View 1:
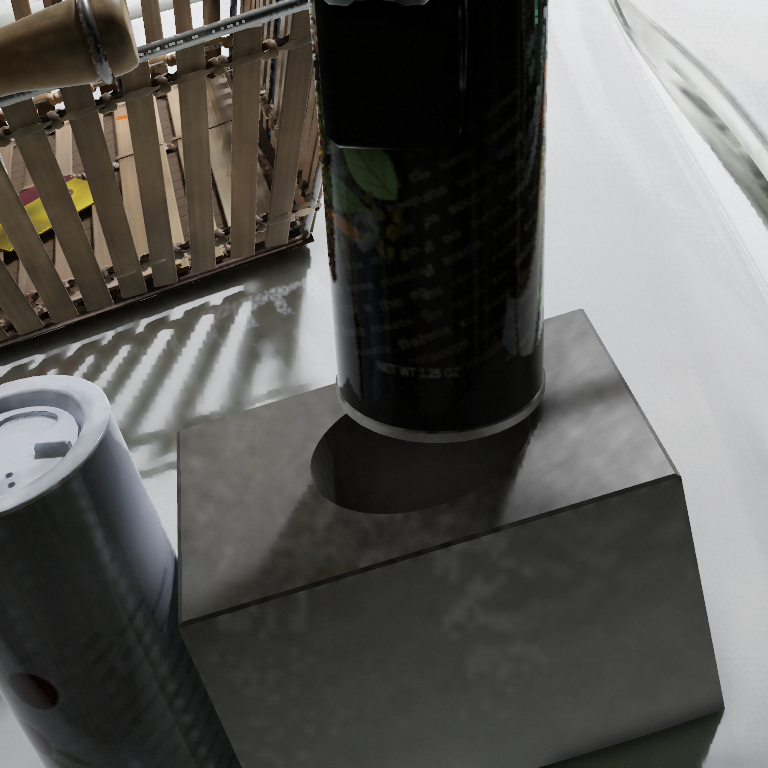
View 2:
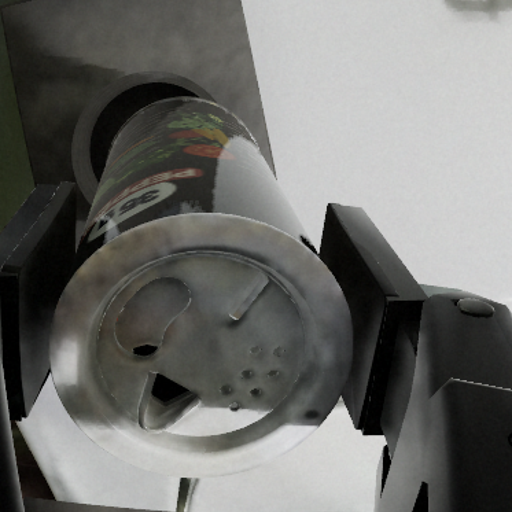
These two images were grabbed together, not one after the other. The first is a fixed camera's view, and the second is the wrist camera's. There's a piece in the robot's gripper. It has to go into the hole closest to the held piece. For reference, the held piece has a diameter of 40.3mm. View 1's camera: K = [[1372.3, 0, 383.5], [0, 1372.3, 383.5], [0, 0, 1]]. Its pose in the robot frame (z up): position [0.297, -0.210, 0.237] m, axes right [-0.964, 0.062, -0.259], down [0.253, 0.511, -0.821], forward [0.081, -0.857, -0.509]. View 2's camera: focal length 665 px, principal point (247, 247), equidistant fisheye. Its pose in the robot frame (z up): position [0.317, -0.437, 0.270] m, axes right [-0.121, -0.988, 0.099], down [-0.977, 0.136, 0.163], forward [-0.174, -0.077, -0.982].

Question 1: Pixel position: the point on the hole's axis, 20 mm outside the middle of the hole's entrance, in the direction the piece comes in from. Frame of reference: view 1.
(392, 354)

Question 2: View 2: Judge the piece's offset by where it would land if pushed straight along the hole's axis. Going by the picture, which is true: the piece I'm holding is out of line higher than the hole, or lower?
lower

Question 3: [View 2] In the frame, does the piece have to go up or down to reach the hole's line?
It has to go up in the frame.

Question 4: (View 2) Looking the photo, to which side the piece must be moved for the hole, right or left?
Left

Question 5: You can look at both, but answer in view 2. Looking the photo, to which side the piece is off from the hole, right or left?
Right

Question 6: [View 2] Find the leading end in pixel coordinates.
(184, 173)

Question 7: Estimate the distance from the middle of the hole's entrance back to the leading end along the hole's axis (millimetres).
6.1 mm

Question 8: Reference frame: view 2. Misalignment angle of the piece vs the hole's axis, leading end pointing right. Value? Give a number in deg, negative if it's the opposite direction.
-1

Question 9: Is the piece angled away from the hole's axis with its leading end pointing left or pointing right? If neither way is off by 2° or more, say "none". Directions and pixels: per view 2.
none

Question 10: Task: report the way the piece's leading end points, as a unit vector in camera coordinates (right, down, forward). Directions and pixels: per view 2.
[-0.11, -0.37, 0.92]

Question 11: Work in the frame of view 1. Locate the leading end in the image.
(440, 386)

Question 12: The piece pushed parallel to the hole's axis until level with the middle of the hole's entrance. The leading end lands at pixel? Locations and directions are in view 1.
(447, 411)

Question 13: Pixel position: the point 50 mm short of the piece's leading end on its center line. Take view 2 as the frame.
(190, 244)

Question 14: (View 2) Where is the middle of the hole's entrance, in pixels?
(152, 152)

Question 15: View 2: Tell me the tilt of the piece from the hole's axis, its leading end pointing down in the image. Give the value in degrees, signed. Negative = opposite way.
-12

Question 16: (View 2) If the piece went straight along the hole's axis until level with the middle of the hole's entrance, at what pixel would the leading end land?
(183, 172)

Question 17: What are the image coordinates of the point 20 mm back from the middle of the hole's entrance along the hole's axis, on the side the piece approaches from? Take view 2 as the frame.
(148, 154)

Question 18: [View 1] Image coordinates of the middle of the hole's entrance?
(419, 441)

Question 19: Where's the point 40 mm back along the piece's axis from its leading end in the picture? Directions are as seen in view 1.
(434, 194)

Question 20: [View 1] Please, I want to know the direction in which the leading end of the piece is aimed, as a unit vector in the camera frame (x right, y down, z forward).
[0.05, 0.85, 0.52]
